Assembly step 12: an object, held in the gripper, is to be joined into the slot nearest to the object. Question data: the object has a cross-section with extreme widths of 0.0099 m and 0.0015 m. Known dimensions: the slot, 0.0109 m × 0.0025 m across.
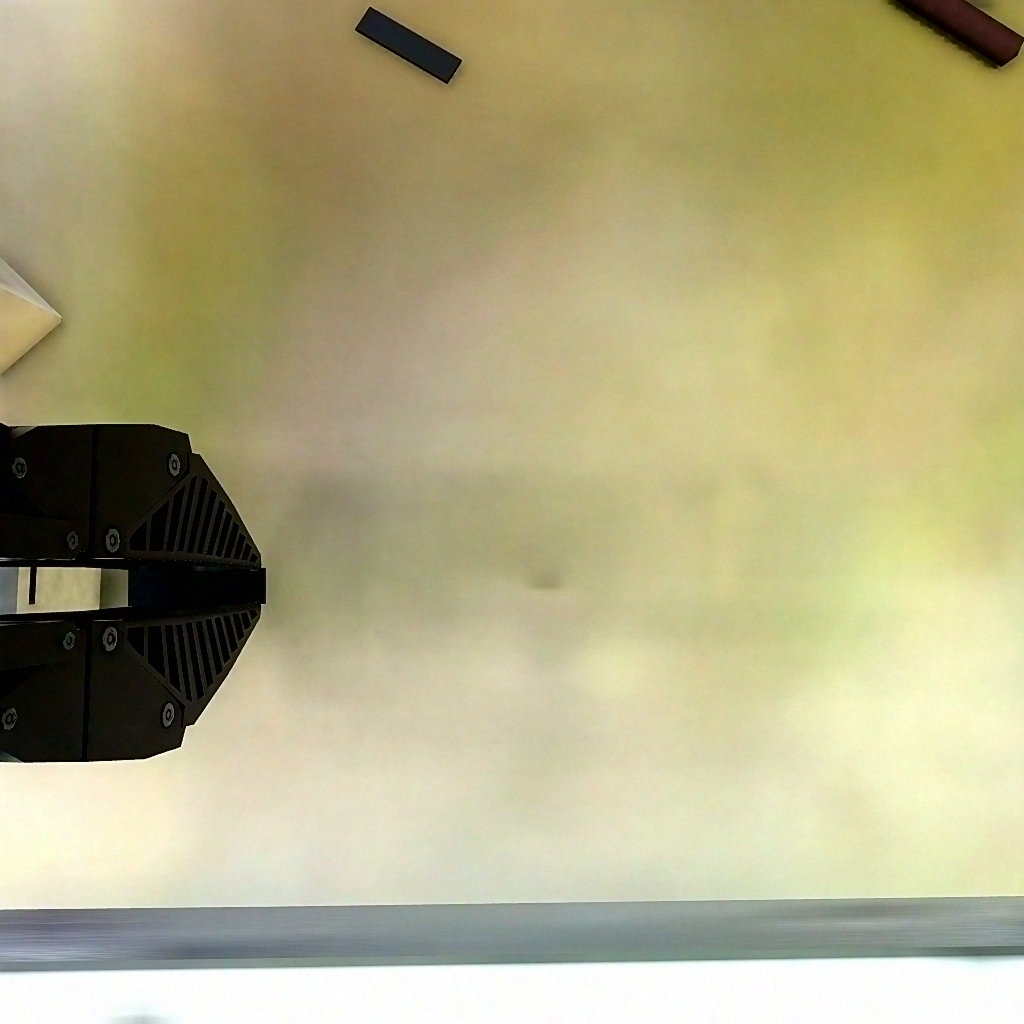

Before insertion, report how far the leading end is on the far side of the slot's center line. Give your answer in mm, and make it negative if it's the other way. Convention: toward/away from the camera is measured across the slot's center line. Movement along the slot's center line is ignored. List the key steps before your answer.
Leading end at x=129, y=588, slot at x=32, y=581
Gap along the axis ≈ 28.5 mm
Pushed straight in, it lands at x=24, y=588
Its miss has a component of 8.5 px toward the camera
Scale that way ≈ 2.23 px/mm
Offset = 8.5 / 2.23 = 3.8 mm
So: -3.8

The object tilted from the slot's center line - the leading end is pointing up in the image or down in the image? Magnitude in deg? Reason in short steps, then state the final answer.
Leading end at x=129, y=588
30 mm back along its center line: x=236, y=586
If it were straight, that would be at x=239, y=587
The difference has a component of 1.6 px up in the image
At about 3.64 px/mm, that's 1.6 / 3.64 = 0.4 mm
Its rear end leans asin(0.4 / 30) = 1° that way, so its leading end points down in the image
So: 1 degree down

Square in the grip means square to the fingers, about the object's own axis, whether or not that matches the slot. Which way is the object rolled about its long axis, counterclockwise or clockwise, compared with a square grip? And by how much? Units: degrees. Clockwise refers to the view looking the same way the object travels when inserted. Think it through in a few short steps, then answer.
Across its leading end, its midline runs from x=129, y=606 to x=129, y=570
Square in the fingers, that would run from x=128, y=606 to x=129, y=570
So it's rolled about 2° counterclockwise
So: 2 degrees counterclockwise

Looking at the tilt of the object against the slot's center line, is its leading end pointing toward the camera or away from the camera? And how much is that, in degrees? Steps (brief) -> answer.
Leading end at x=129, y=588
30 mm back along its center line: x=236, y=586
If it were straight, that would be at x=239, y=587
The difference has a component of 2.0 px toward the camera
At about 1.23 px/mm, that's 2.0 / 1.23 = 1.6 mm
Its rear end leans asin(1.6 / 30) = 3° that way, so its leading end points away from the camera
So: 3 degrees away
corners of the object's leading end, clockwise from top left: x=127, y=570, x=130, y=570, x=130, y=605, x=127, y=606
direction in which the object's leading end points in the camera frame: [-1.00, 0.02, 0.03]
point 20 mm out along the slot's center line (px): x=105, y=581
